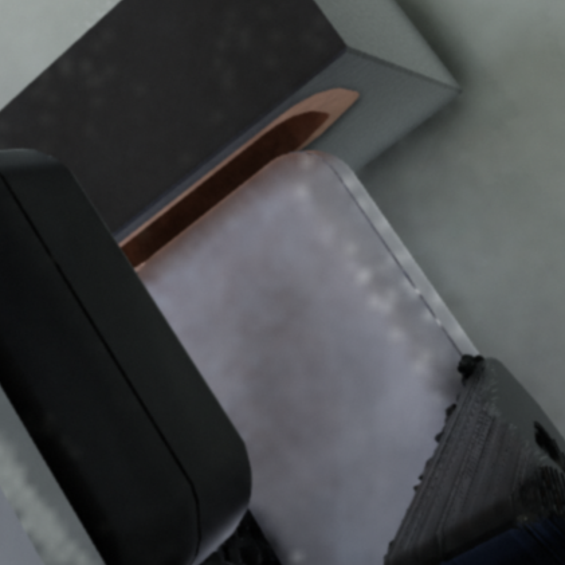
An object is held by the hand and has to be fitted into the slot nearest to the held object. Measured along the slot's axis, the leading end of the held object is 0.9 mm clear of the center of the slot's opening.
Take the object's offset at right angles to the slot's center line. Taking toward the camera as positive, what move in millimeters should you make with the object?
7.1 mm
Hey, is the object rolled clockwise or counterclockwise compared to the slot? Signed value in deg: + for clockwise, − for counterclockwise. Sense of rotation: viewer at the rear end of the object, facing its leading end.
-3
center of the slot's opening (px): (211, 196)
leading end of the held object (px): (217, 208)
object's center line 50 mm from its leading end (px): (364, 439)
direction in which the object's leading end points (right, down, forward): [-0.52, -0.81, 0.29]
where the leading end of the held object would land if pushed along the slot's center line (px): (214, 204)
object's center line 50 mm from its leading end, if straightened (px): (365, 439)
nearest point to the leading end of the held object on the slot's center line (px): (213, 200)
